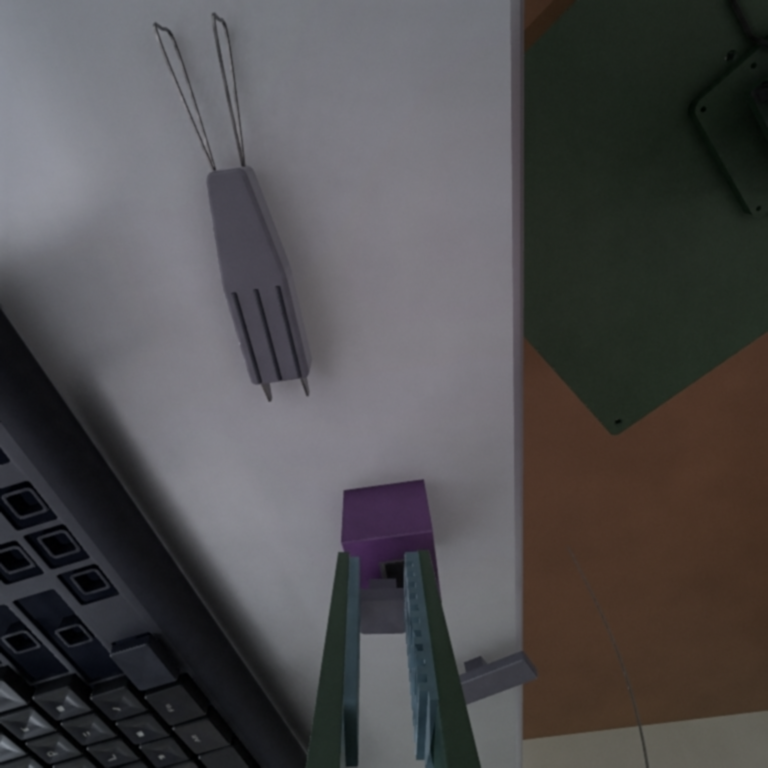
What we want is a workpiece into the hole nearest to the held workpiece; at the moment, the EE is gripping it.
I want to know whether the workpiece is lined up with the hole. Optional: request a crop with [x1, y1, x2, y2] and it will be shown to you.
[310, 530, 460, 680]
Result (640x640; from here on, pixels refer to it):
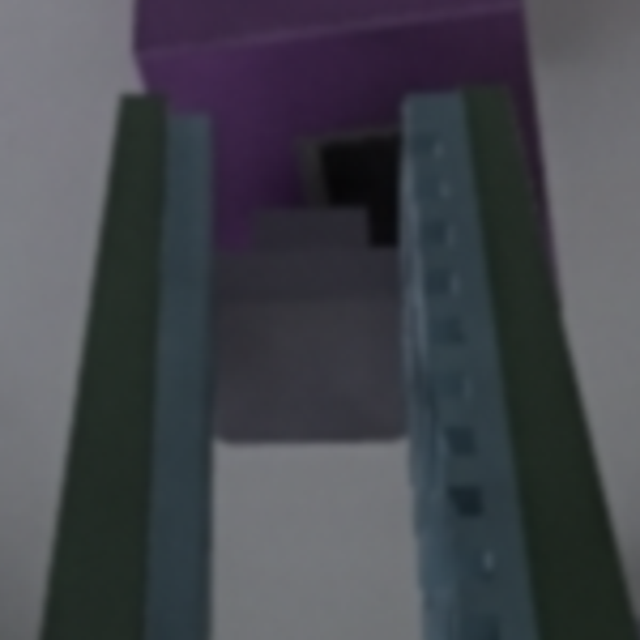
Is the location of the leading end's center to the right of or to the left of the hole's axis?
Left
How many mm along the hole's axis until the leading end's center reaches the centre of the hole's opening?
2.3 mm
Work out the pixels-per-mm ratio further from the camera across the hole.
9.0
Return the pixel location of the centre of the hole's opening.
[404, 195]
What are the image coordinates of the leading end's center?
[308, 249]
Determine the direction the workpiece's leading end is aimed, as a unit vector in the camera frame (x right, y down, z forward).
[-0.03, -0.44, 0.90]
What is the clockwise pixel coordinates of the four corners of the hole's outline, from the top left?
[307, 145], [481, 122], [498, 243], [331, 265]
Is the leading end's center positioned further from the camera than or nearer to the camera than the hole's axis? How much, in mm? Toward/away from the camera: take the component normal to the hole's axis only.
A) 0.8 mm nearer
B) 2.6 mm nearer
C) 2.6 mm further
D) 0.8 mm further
C
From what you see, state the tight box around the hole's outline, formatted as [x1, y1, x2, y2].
[307, 122, 498, 265]
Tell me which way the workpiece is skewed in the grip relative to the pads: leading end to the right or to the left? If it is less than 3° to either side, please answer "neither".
neither
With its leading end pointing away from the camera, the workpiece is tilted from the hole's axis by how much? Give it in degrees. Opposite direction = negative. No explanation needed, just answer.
2
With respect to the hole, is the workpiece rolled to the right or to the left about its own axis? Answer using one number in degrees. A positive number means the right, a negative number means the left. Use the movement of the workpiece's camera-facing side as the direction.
9
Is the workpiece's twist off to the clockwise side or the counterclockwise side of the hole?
clockwise
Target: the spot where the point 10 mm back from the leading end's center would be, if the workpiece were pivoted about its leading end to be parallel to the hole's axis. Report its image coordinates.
[313, 361]
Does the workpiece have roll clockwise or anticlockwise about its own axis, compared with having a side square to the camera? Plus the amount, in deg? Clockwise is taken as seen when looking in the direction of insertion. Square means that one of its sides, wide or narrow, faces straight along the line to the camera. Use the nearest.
2° clockwise
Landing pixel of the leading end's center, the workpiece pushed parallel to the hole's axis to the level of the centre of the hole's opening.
[307, 225]
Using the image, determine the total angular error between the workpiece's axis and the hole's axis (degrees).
2
